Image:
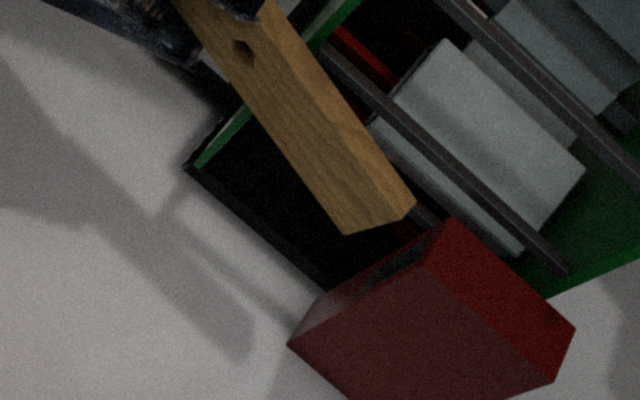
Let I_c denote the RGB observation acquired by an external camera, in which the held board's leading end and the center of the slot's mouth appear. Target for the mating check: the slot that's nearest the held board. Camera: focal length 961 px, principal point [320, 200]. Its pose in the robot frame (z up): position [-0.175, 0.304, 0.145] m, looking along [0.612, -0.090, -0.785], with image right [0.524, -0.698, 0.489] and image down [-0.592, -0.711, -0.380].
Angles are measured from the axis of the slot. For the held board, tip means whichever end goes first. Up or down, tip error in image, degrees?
Down 11°
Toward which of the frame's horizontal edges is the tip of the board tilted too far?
Toward the bottom edge
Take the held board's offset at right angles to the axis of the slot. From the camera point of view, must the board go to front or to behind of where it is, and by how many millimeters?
To behind, 10.7 mm
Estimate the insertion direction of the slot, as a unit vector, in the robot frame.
[0.08, -1.00, 0.00]
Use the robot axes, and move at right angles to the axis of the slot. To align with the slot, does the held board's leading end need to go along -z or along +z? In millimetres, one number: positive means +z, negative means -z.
-12.5
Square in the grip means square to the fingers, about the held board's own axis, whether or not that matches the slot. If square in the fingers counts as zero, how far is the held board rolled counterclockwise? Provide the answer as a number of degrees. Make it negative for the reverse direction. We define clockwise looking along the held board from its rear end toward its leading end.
-5
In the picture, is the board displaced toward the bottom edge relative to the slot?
No
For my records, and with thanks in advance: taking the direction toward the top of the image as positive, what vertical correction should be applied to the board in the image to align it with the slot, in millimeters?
-6.6 mm
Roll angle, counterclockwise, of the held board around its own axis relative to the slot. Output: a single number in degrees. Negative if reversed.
-6
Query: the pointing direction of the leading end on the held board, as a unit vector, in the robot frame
[-0.04, -0.98, -0.17]
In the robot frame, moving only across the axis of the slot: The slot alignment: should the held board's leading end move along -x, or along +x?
+x
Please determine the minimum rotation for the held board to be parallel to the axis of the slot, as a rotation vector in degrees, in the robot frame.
[-10, -1, 7]
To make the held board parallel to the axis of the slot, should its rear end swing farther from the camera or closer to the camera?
farther
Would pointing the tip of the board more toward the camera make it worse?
No
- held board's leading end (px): [380, 219]
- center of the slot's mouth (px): [394, 265]
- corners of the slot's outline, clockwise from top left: [374, 269], [430, 235], [415, 260], [360, 293]
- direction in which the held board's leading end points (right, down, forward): [0.58, 0.79, 0.20]
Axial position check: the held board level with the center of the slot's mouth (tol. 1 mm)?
no
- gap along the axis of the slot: 13.7 mm
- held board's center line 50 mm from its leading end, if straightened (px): [237, 91]
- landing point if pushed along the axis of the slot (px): [417, 253]
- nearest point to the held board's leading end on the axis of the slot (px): [357, 232]
